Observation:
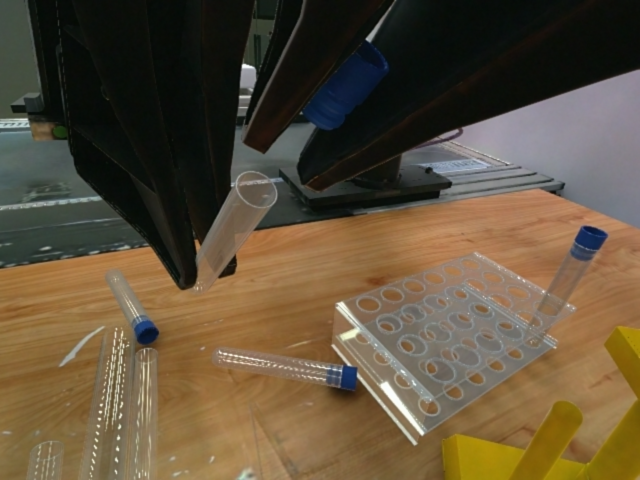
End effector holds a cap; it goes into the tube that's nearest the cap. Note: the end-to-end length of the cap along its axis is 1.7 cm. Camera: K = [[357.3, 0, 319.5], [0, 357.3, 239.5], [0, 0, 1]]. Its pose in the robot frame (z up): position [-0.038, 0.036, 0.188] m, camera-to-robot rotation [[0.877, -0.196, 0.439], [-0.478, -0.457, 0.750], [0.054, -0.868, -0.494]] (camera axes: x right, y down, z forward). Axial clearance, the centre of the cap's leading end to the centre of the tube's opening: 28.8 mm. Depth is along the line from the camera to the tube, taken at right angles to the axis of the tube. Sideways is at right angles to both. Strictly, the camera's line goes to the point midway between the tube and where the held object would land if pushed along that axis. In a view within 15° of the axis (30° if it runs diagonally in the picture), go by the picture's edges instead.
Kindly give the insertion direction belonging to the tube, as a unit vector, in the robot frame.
[-0.18, 0.60, -0.78]
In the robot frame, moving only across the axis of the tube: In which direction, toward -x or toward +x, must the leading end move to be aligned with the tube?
-x
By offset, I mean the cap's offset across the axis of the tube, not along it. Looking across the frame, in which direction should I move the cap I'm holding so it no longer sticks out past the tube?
To the left.
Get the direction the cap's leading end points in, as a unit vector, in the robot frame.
[-0.31, 0.49, -0.82]
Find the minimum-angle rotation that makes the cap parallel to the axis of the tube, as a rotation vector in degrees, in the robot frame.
[6, -5, -6]
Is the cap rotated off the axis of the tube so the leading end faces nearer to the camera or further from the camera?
nearer
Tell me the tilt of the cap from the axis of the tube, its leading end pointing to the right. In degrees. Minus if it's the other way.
-1
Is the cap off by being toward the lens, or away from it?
Away from the lens, 3.0 mm.
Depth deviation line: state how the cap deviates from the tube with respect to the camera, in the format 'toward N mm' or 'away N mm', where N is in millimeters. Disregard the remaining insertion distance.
away 3.0 mm
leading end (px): (316, 115)
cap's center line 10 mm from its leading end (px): (343, 77)
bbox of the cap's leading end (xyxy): [295, 97, 337, 133]
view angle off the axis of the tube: 41°
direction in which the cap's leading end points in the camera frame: [-0.55, 0.55, 0.63]
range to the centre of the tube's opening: 10.1 cm
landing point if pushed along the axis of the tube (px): (268, 186)
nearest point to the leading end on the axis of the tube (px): (304, 115)
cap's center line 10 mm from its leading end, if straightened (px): (340, 79)
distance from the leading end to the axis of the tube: 3.7 mm
